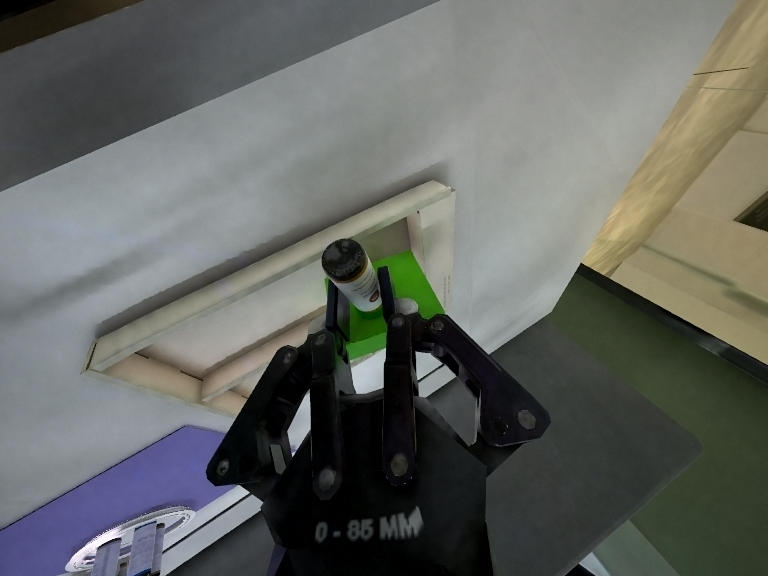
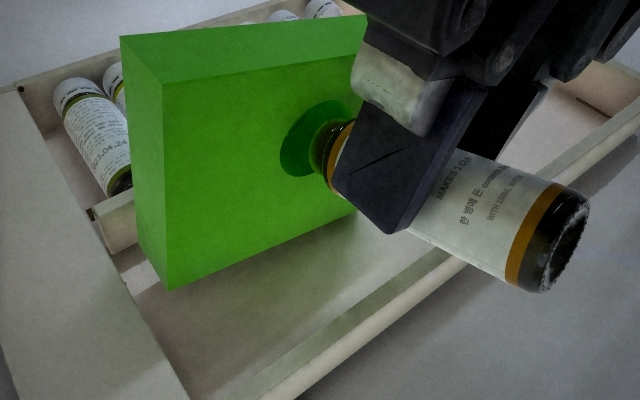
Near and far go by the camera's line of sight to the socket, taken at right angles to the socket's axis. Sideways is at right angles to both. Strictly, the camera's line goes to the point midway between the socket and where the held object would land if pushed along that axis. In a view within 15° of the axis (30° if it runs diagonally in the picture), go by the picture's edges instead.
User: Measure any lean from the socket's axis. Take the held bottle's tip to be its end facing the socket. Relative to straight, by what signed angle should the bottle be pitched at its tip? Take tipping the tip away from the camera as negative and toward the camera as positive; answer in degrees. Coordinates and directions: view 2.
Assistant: +8°

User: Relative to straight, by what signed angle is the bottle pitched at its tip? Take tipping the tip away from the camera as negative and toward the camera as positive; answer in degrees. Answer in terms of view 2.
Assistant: -8°

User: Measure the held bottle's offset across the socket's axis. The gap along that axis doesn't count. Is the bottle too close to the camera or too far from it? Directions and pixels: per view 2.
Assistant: Too close

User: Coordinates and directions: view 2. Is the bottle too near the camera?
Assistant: Yes

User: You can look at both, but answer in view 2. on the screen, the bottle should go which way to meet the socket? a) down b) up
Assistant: a

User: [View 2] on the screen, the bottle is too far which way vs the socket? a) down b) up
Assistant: b

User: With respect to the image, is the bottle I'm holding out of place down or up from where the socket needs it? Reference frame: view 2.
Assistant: up

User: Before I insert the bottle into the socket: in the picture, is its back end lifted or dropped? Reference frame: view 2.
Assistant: Lifted

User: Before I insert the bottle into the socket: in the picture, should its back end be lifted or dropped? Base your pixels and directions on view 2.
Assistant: Dropped
